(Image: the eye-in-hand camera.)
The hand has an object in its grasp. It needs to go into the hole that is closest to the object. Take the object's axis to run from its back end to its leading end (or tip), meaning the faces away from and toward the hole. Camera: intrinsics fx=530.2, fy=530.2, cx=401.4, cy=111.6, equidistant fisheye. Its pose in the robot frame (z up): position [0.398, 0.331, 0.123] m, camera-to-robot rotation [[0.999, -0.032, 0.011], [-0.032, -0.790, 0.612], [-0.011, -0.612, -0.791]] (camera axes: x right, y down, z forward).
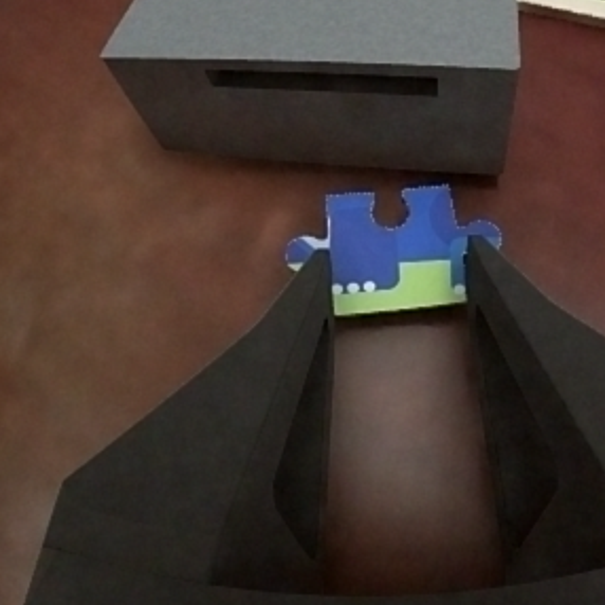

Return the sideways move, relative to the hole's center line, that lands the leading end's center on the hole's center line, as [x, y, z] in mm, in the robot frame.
[-16.2, 2.4, 25.5]
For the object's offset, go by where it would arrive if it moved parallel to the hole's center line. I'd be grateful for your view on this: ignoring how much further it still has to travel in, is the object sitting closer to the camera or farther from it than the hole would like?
farther
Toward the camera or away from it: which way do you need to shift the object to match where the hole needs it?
Toward
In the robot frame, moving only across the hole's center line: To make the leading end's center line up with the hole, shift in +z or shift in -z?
+z
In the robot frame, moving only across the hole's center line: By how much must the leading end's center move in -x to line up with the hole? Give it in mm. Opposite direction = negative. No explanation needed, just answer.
16.2
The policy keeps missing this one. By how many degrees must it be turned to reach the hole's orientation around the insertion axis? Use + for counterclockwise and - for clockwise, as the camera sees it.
7°
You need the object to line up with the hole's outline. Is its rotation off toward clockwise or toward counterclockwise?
It's off toward clockwise.
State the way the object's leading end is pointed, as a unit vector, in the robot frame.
[-0.09, 1.00, 0.01]
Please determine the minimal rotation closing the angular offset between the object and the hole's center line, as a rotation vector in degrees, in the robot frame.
[-1, 0, -14]
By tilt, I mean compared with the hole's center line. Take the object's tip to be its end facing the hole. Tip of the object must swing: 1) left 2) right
2
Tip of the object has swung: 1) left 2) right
1
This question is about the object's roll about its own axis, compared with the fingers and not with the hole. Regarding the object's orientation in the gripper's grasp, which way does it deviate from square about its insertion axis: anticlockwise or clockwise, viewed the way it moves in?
Clockwise
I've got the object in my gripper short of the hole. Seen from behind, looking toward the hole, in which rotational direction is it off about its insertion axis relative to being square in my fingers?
Clockwise
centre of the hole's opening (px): x=315, y=82
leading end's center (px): x=387, y=193
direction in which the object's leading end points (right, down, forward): [-0.13, -0.79, 0.60]
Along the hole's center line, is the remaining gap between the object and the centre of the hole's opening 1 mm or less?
no
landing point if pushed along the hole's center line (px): x=393, y=153
